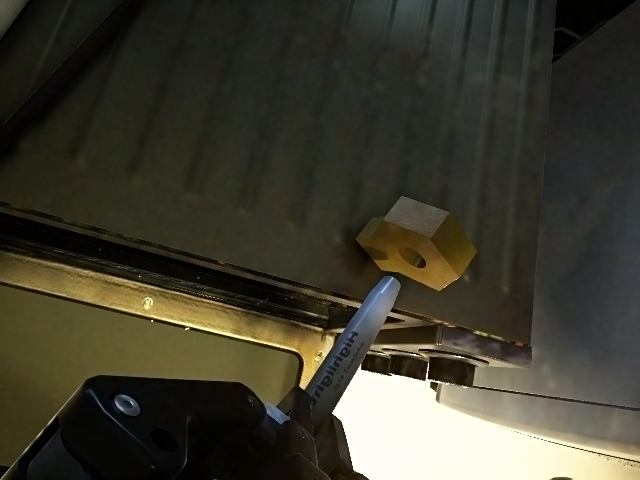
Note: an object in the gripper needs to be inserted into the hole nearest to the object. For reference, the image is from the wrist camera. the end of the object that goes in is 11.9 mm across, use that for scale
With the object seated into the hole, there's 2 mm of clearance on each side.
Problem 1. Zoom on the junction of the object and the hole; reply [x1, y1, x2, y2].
[330, 230, 460, 360]
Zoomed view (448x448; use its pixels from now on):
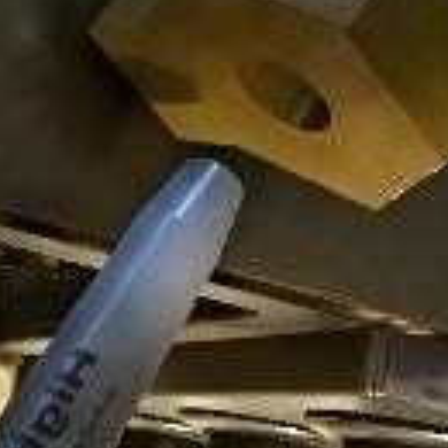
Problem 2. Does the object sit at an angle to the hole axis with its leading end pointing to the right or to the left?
left
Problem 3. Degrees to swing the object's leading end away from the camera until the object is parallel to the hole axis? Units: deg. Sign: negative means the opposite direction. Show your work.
If it were straight, the object would be seen about 68° from end-on
It's seen about 57° from end-on
Its back end leans 68 - 57 = 11° nearer to the camera, so its leading end points further from the camera
So: -11
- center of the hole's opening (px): [282, 94]
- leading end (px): [214, 179]
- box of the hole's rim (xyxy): [234, 55, 331, 131]
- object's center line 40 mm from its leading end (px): [73, 406]
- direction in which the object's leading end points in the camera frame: [0.53, -0.66, 0.53]
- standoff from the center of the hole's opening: 17.8 mm
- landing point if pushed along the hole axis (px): [281, 87]
